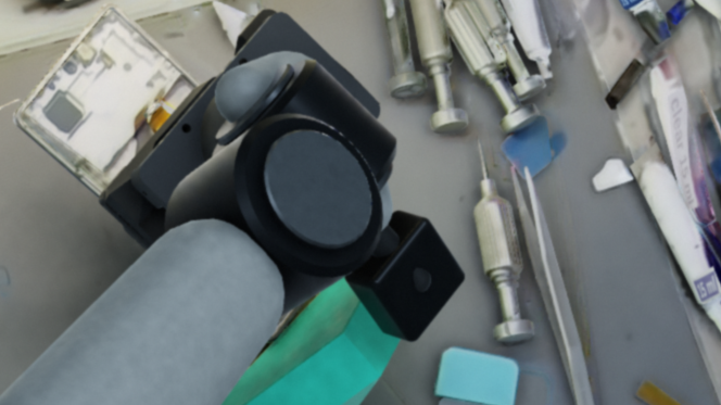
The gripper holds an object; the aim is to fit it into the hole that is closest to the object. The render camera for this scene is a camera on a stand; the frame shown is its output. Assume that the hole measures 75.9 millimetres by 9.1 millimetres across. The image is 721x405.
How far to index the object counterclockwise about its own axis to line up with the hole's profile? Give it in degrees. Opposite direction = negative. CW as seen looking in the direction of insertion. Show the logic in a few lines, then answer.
Across its leading end, its midline runs from [272, 344] to [357, 234]
Matched to the hole, that would run from [270, 345] to [359, 233]
So it's rolled about 5° counterclockwise
Answer: -5

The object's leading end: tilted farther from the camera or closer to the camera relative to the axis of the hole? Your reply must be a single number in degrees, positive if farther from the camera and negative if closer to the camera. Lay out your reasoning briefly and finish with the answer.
If it were straight, the object would be seen about 71° from end-on
It's seen about 78° from end-on
Its rear end leans 78 - 71 = 7° farther from the camera, so its leading end points closer to the camera
Answer: -7

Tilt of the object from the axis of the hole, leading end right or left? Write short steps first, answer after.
Leading end at [315, 288]
50 mm back along its center line: [237, 219]
If it were straight, that would be at [248, 212]
The difference has a component of 12.6 px left
At about 2.13 px/mm, that's 12.6 / 2.13 = 5.9 mm
Its rear end leans asin(5.9 / 50) = 7° that way, so its leading end points right
Answer: Right

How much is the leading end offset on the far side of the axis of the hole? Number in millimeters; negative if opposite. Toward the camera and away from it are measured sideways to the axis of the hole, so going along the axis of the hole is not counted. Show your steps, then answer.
Leading end at [315, 288], hole at [285, 323]
Gap along the axis ≈ 2.8 mm
Pushed straight in, it lands at [319, 293]
Its miss has a component of 1.2 px farther from the camera
Scale that way ≈ 0.68 px/mm
Offset = 1.2 / 0.68 = 1.8 mm
Answer: 1.8
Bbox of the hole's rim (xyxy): [230, 268, 340, 380]
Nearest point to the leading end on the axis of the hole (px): [282, 319]
